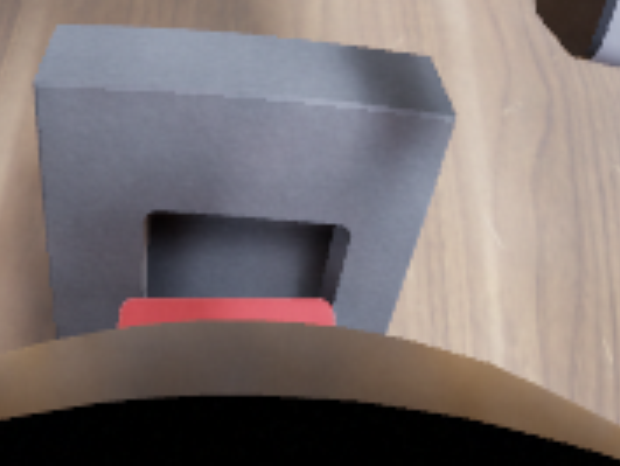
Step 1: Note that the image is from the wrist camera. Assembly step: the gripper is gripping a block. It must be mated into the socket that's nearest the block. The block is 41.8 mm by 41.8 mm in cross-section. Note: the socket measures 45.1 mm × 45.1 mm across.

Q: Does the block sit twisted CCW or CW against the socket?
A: It sits twisted 4° CCW.

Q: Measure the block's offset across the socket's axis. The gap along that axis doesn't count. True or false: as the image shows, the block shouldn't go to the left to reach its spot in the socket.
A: True

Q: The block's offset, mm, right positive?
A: -2.9 mm

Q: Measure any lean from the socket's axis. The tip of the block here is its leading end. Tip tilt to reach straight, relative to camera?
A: 4° away from the camera.
